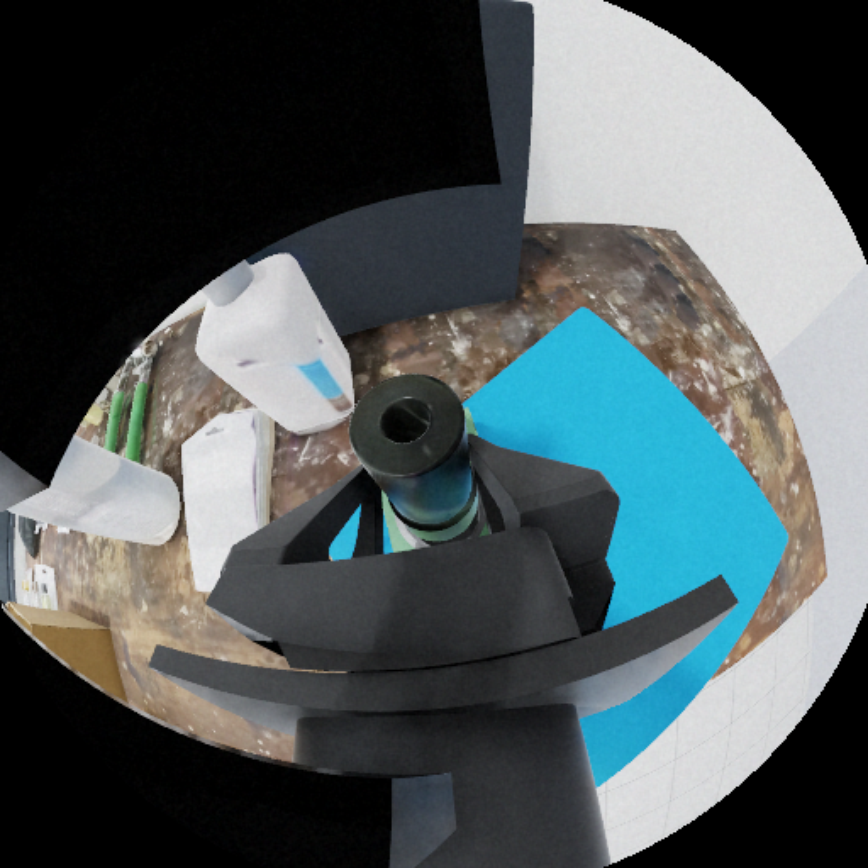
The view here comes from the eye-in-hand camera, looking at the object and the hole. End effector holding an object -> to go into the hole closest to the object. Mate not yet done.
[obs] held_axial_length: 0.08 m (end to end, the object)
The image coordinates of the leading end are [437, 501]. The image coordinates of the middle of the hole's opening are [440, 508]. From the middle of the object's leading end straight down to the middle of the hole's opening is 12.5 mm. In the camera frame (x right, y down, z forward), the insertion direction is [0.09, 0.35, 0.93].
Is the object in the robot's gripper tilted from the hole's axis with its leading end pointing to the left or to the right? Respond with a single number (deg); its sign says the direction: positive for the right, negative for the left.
2

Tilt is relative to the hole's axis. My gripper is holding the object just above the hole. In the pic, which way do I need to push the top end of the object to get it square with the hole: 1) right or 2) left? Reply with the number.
1

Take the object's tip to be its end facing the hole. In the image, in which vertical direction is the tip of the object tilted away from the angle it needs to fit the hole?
Down

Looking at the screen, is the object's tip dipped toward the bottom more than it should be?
Yes

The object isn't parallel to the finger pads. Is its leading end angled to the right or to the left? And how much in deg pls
Left, 1°

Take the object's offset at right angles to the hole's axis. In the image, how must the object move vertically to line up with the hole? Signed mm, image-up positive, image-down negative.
-2 mm

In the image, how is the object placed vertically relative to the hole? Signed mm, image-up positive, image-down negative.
+2 mm

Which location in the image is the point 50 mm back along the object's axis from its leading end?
[421, 460]

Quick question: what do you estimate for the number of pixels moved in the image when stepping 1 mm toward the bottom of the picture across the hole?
1.7

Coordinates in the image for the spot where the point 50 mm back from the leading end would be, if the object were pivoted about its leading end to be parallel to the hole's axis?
[426, 482]
